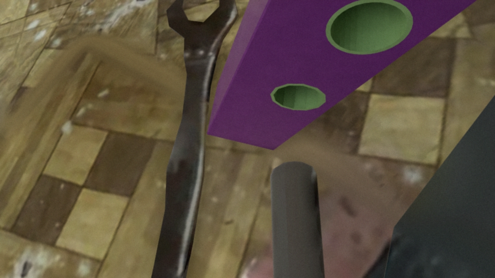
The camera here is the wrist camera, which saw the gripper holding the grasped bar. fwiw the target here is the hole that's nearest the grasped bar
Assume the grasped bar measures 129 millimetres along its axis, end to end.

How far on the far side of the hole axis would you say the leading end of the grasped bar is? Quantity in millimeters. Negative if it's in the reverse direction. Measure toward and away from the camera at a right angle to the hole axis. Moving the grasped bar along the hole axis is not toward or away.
+11.5
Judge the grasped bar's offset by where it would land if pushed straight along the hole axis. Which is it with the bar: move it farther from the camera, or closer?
Move it closer to the camera, 11.5 mm.
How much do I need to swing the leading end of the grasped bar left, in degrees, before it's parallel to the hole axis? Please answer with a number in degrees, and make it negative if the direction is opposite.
-8.8
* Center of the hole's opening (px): [297, 98]
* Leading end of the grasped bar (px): [293, 162]
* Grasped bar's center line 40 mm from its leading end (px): [297, 261]
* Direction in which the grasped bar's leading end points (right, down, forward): [0.00, -0.96, 0.29]
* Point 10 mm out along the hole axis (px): [295, 119]
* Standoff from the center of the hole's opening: 25.0 mm
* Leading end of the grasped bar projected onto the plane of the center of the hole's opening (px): [298, 110]
